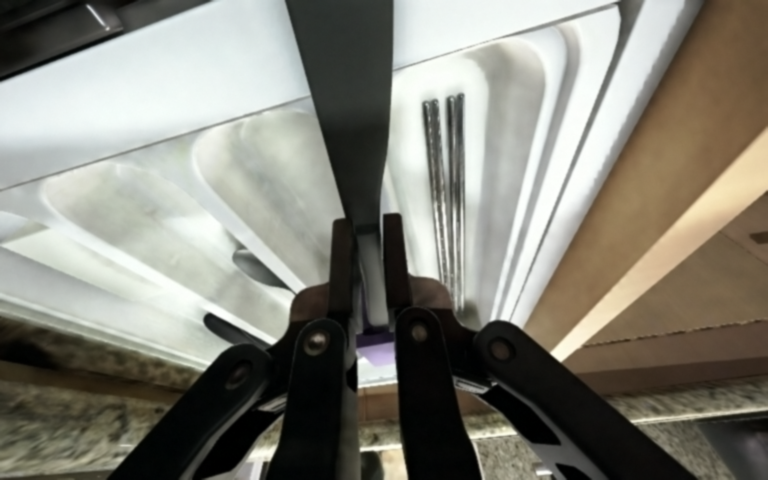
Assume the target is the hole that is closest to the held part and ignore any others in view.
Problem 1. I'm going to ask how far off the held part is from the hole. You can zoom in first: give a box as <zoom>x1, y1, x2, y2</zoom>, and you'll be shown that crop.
<zoom>320, 250, 420, 350</zoom>
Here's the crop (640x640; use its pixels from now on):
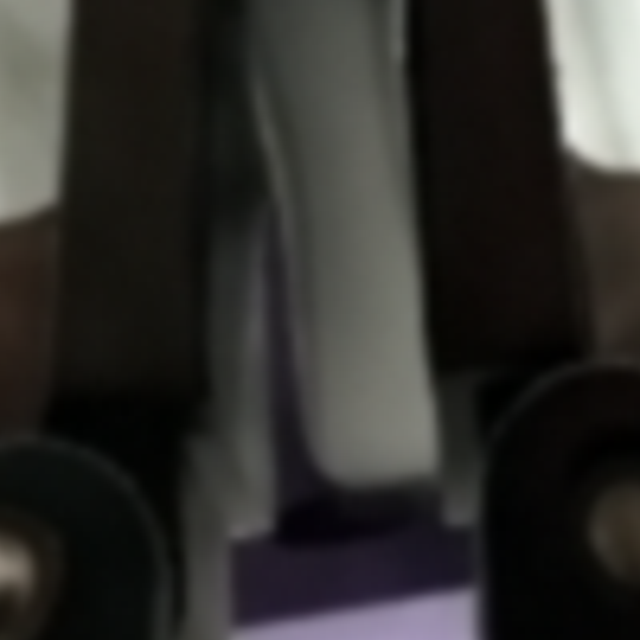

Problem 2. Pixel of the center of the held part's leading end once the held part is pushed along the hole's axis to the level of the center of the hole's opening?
(410, 486)

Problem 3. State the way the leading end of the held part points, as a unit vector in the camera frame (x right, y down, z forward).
[0.05, 0.61, 0.79]

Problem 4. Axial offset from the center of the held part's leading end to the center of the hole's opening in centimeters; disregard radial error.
0.14 cm

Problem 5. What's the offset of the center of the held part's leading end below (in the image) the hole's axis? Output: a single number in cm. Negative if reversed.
-0.27

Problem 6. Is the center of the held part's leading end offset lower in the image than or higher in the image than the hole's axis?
Higher

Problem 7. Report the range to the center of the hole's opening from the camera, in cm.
19.4 cm

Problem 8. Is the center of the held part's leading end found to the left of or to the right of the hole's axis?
Right

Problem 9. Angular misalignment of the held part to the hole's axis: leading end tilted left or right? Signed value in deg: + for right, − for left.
-11

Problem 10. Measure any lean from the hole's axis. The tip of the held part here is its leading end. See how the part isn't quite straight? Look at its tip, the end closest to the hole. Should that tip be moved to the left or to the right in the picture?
Right

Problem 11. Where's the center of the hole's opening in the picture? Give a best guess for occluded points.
(351, 514)

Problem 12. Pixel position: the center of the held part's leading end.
(407, 481)

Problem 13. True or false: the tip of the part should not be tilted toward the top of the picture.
True
